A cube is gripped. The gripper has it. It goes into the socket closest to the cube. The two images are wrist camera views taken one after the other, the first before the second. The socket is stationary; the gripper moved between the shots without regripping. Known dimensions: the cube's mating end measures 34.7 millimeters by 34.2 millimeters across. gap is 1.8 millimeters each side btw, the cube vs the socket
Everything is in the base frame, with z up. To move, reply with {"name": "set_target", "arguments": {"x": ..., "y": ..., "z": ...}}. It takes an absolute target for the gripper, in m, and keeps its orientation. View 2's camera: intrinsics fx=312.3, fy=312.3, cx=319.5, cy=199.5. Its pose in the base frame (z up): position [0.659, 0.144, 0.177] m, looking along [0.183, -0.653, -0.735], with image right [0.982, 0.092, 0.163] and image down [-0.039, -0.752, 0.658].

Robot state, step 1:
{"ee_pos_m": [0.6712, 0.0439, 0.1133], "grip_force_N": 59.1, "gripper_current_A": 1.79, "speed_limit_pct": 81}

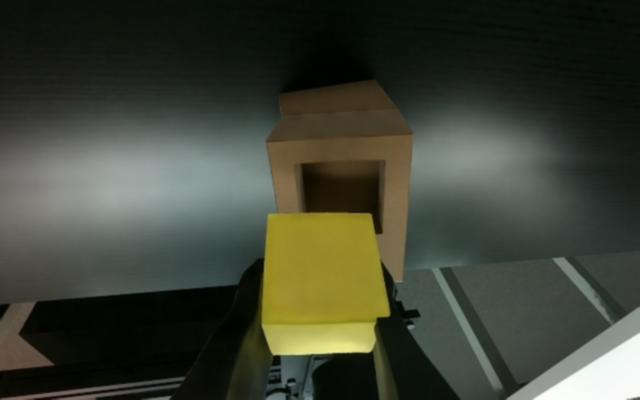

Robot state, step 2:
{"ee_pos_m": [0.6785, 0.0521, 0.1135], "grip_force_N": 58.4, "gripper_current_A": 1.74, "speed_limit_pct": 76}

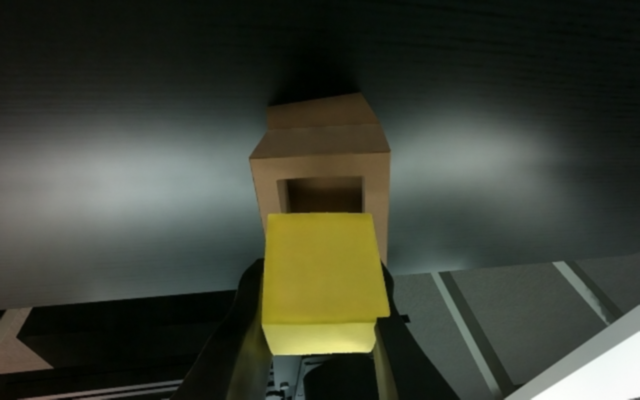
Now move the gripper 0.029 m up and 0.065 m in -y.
{"name": "set_target", "arguments": {"x": 0.6785, "y": -0.0129, "z": 0.1425}}
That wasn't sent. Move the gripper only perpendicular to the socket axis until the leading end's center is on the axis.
{"name": "set_target", "arguments": {"x": 0.6789, "y": 0.0455, "z": 0.1149}}
